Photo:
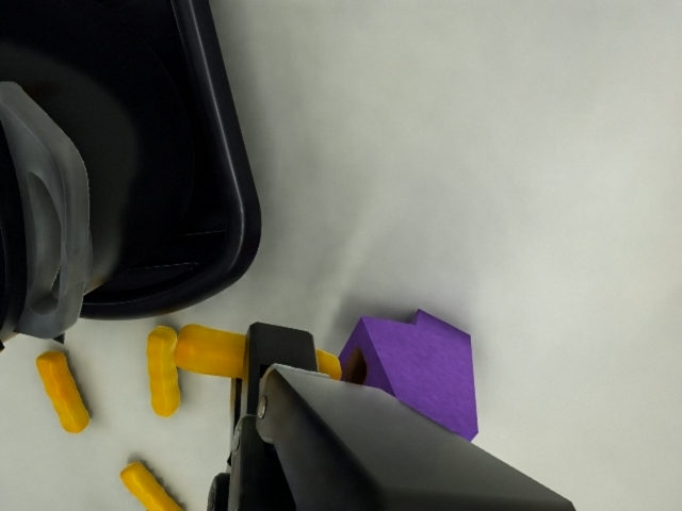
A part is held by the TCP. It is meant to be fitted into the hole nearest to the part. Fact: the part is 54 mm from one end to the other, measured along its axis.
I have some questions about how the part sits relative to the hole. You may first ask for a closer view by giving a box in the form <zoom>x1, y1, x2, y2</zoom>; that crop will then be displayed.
<zoom>190, 280, 400, 490</zoom>
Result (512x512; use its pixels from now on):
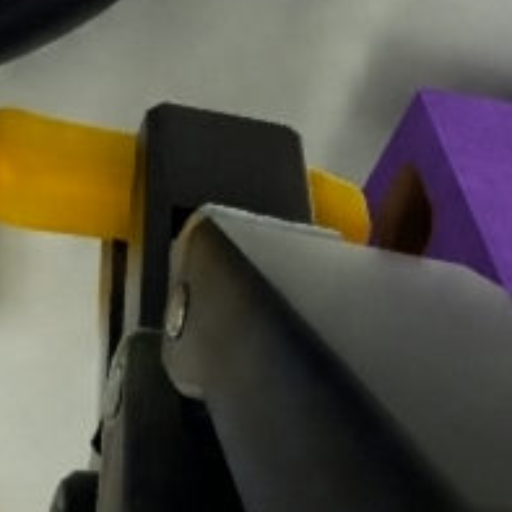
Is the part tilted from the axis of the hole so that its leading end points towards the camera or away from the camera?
towards
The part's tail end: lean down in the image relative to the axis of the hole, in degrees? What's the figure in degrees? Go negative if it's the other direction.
-5
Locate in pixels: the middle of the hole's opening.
(403, 224)
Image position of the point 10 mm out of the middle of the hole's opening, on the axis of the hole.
(344, 217)
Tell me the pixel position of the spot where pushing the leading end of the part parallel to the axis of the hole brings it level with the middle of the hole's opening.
(422, 240)
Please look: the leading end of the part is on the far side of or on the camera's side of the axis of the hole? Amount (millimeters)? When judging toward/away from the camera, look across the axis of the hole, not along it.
camera's side, 6.1 mm
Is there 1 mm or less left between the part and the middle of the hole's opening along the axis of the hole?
no
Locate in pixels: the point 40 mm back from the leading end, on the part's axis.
(77, 178)
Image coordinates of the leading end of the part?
(359, 233)
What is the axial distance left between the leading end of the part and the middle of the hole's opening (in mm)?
10.3 mm
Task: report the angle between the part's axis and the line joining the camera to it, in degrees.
68°
